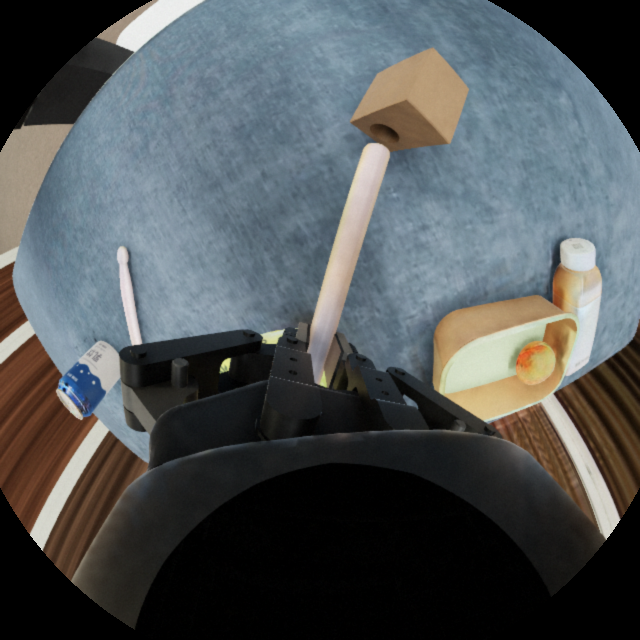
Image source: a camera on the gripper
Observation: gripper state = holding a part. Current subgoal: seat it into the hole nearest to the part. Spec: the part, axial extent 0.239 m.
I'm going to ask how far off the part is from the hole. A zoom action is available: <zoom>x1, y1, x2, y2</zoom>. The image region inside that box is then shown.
<zoom>310, 110, 430, 230</zoom>
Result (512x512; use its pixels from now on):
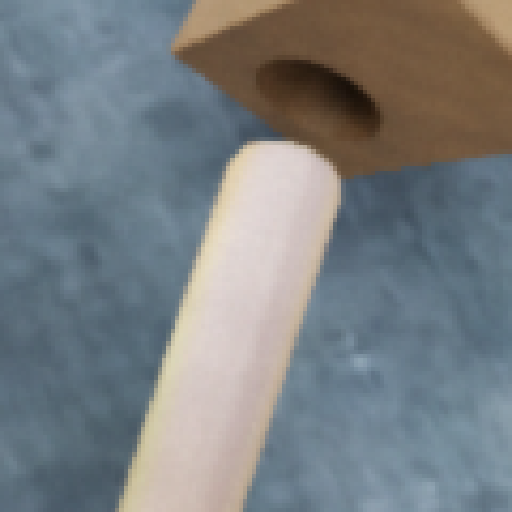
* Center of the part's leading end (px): x=292, y=156
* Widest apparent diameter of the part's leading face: 100 px
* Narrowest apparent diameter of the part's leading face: 38 px
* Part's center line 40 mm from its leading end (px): x=211, y=426
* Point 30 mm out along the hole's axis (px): x=233, y=278
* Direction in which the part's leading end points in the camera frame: [0.28, -0.91, -0.30]
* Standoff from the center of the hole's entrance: 8.2 mm
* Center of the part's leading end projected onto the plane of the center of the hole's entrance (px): x=314, y=111
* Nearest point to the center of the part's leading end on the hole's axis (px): x=296, y=145
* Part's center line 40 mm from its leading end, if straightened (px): x=173, y=407
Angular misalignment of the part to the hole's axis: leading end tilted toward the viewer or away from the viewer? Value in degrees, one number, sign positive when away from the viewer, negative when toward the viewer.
-3.7
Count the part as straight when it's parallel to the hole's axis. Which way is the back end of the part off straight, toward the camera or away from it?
Away from the camera, by 3.7°.
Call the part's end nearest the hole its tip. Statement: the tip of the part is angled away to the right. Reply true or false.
false
